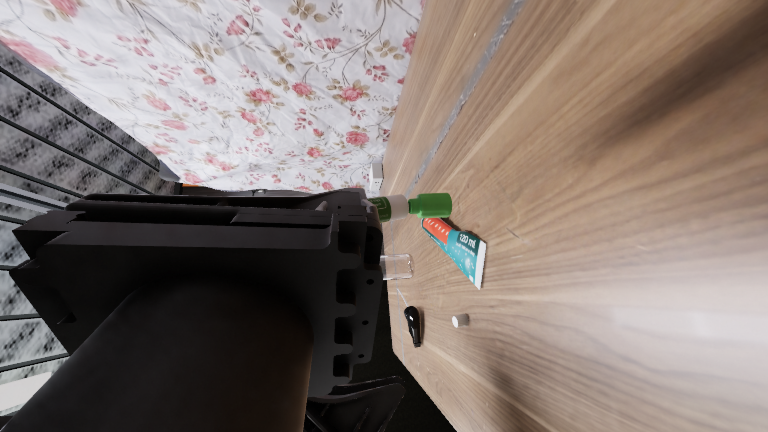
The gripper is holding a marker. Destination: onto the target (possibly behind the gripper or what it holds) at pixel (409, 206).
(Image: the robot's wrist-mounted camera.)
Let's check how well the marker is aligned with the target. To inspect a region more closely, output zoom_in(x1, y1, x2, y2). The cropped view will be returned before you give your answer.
zoom_in(350, 150, 450, 250)
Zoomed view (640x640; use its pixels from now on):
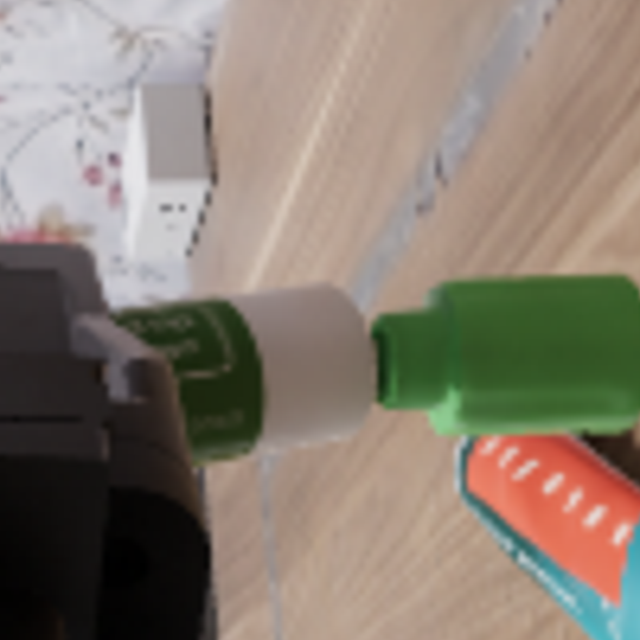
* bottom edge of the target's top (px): [381, 411]
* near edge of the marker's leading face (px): [378, 355]
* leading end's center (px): [334, 360]
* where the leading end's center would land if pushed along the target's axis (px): [372, 358]

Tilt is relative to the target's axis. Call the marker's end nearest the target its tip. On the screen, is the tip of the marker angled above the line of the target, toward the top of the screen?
Yes
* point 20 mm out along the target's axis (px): [194, 368]
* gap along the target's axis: 4.3 mm
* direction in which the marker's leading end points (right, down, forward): [0.87, -0.15, 0.47]
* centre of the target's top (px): [379, 361]
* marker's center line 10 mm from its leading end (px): [255, 373]

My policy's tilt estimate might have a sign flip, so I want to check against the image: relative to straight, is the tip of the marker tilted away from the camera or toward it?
The tip is tilted away from the camera.

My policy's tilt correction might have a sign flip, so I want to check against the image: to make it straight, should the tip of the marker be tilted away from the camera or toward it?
The tip should be tilted toward the camera.

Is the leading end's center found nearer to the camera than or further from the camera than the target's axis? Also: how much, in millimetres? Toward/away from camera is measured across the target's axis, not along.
Unclear from this view: somewhere between 5.0 mm nearer and 7.0 mm further. I'd look again from closer, or from another side.
